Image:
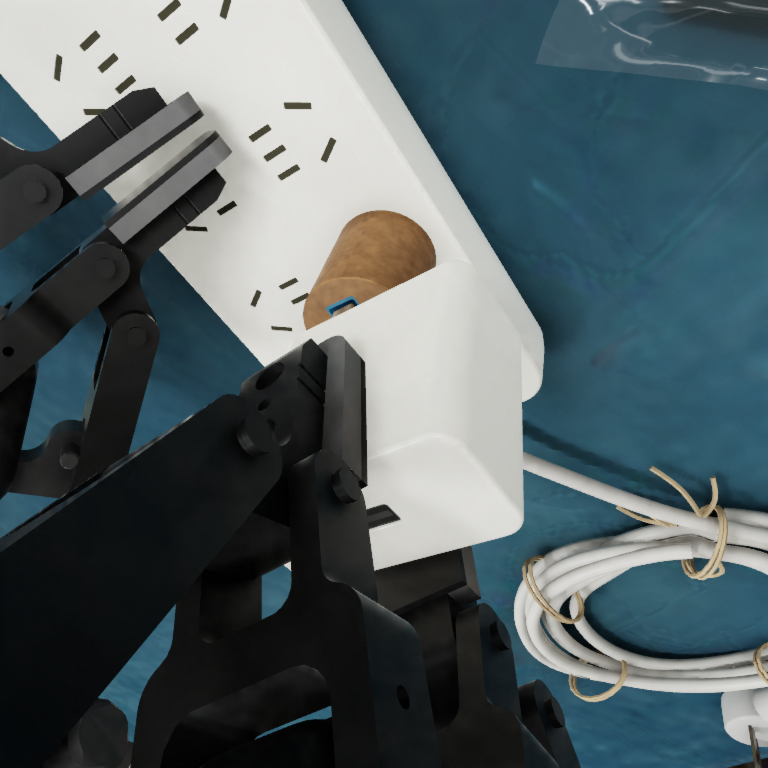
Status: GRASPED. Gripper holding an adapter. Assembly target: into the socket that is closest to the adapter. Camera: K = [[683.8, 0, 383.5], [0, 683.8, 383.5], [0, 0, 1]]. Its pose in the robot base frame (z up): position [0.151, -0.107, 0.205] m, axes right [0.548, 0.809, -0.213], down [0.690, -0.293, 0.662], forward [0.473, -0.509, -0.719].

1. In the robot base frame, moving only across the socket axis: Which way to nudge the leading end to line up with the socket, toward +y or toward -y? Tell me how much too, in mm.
-y, 3 mm
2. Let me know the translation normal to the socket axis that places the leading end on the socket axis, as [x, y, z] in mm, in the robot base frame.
[2.4, -3.4, 0.0]
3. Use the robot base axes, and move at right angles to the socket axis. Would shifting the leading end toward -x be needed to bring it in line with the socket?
no
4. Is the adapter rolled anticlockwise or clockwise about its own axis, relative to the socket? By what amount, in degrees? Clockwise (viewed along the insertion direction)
0 deg
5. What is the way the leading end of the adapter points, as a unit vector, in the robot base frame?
[-0.05, -0.06, -1.00]
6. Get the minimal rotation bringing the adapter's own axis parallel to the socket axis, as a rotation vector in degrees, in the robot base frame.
[3, -3, 0]
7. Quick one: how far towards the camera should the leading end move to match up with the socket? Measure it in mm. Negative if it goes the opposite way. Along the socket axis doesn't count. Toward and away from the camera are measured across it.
-4
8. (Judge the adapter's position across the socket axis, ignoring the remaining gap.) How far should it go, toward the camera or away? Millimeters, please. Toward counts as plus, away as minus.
-4 mm
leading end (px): [358, 326]
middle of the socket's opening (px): [357, 326]
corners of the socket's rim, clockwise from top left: [328, 309], [353, 298], [387, 343], [362, 353]
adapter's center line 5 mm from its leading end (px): [355, 338]
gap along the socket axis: 5 mm
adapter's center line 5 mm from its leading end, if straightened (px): [354, 338]
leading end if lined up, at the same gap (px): [353, 337]
